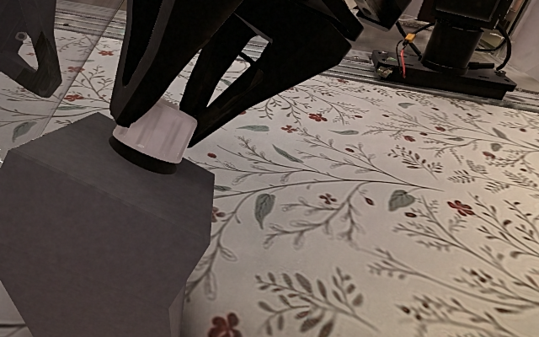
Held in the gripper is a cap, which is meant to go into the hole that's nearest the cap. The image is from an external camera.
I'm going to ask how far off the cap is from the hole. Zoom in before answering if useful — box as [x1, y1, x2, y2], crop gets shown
[70, 80, 200, 210]
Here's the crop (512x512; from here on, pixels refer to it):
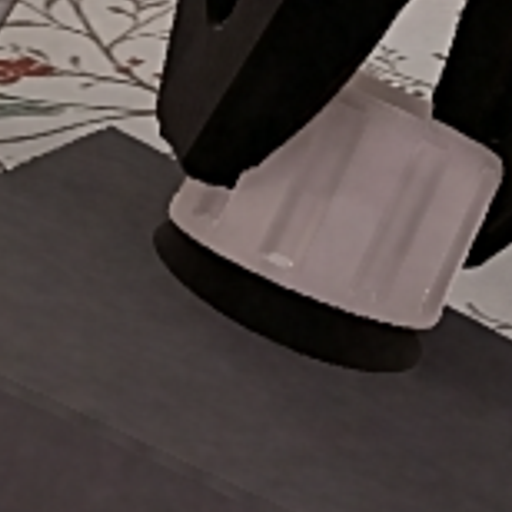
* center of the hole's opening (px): x=294, y=293
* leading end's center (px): x=307, y=267
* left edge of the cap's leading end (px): x=170, y=207
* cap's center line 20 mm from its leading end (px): x=389, y=92
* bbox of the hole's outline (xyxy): [153, 217, 421, 373]
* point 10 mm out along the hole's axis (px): x=339, y=212
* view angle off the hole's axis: 70°
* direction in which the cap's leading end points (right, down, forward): [-0.45, 0.89, 0.08]
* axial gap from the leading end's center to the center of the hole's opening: 3.2 mm
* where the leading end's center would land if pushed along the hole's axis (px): x=293, y=292
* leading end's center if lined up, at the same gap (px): x=308, y=267
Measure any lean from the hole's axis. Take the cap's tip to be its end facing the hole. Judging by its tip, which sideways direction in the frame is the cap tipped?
Right
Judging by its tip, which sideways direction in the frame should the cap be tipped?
Left
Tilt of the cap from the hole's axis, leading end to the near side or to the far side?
near side
